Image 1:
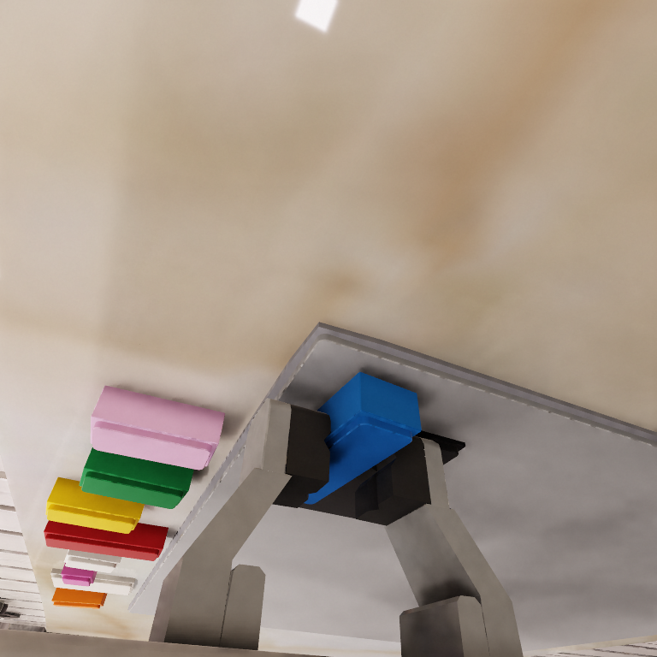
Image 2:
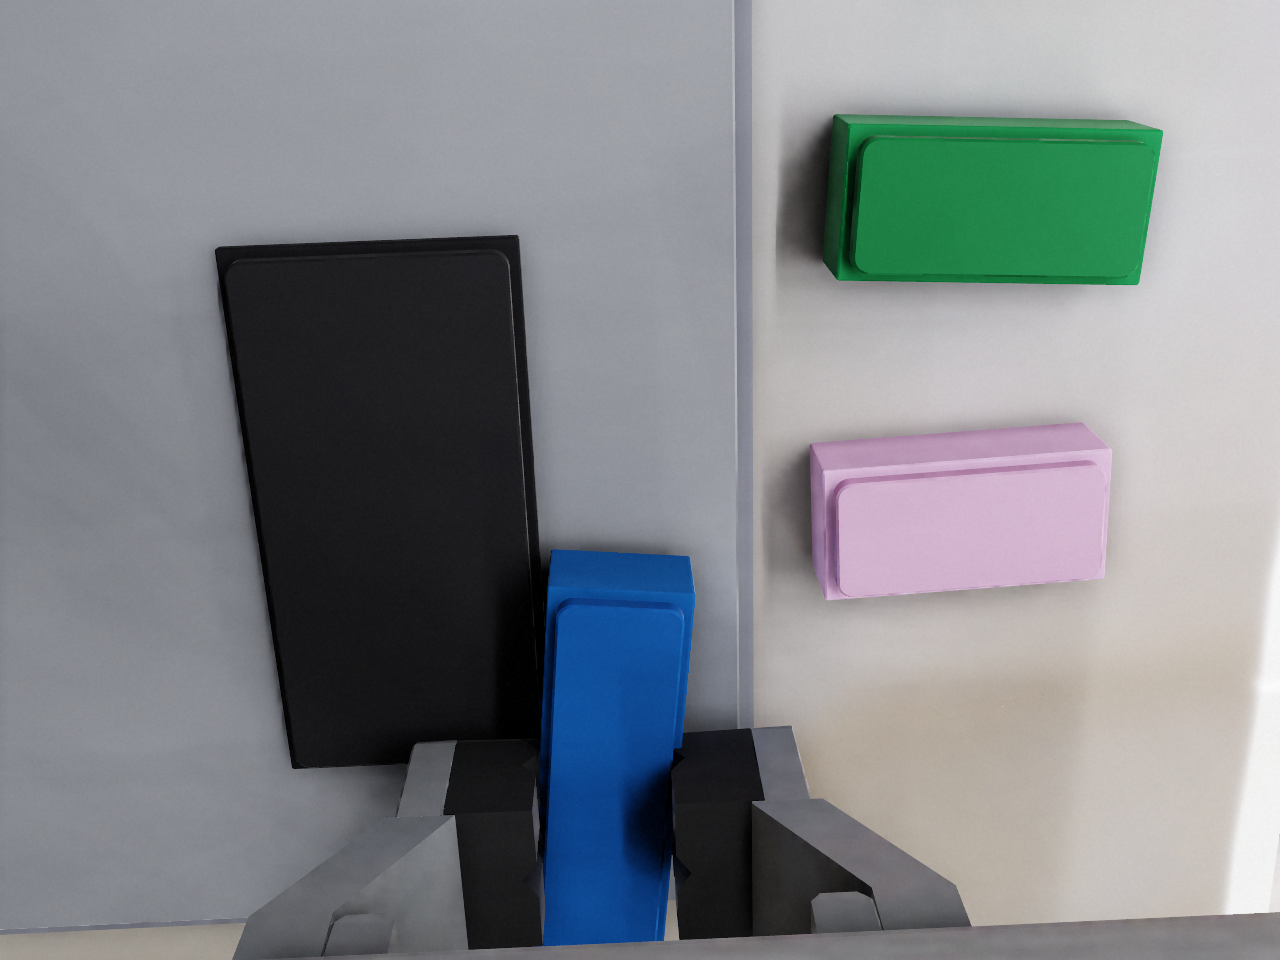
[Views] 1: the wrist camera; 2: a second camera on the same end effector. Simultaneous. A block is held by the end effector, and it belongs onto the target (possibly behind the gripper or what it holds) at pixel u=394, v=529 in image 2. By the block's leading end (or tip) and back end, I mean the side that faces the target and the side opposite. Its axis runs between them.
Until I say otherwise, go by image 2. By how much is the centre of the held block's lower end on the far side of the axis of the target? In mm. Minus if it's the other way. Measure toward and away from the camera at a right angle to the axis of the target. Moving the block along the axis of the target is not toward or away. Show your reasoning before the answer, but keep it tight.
Image 2: leading end at x=608, y=734, target at x=394, y=529
Image 1: leading end at x=334, y=427, target at x=362, y=482
Let g be the gap along the axis, d the offset away from image 2's camera, and s the offset to the right in image 2
s ≈ 27.7 mm
In image 2 it looks 15.1 mm out along the axis: 0.42 g + 0.89 d - 0.2 s = 15.1
In image 1 it looks -13.3 mm out along the axis: 0.92 g - 0.3 d - 0.24 s = -13.3
Solving: g = 0.3 mm, d = 23.1 mm
Final answer: 23.1
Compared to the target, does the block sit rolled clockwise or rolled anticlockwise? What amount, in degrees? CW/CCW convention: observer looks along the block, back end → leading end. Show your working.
Across its leading end, its midline runs from x=542, y=731 to x=674, y=737
Matched to the target, that would run from x=542, y=737 to x=674, y=731
So it's rolled about 6° clockwise
Final answer: 6° clockwise
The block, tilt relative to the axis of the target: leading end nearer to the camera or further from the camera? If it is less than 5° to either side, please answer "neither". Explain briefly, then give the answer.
Leading end at x=608, y=734
10 mm back along its center line: x=608, y=782
If it were straight, that would be at x=609, y=781
The difference has a component of 0.5 px further from the camera
At about 7.56 px/mm, that's 0.5 / 7.56 = 0.1 mm
Its back end leans asin(0.1 / 10) = 1° that way, so its leading end points nearer to the camera
Final answer: neither
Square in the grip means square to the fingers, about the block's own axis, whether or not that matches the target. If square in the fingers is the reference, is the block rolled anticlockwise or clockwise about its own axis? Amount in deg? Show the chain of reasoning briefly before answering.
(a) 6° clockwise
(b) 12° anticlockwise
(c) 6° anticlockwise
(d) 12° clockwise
Across its leading end, its midline runs from x=542, y=731 to x=674, y=737
Square in the fingers, that would run from x=542, y=737 to x=674, y=731
So it's rolled about 6° clockwise
Final answer: a
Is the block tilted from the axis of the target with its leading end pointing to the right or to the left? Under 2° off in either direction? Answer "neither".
neither
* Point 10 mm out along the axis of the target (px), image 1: x=362, y=514
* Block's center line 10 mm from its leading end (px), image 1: x=333, y=464
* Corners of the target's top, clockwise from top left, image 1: x=283, y=505, x=367, y=428, x=462, y=454, x=358, y=519
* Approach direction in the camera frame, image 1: [0.03, -0.75, 0.66]
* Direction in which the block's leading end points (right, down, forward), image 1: [0.02, -0.75, 0.67]
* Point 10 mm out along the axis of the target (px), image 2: x=380, y=567
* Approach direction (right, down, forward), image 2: [-0.03, -0.36, 0.93]
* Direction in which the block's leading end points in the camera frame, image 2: [-0.02, -0.37, 0.93]
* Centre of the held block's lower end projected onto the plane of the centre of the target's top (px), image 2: x=608, y=733
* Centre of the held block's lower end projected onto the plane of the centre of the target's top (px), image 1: x=334, y=426
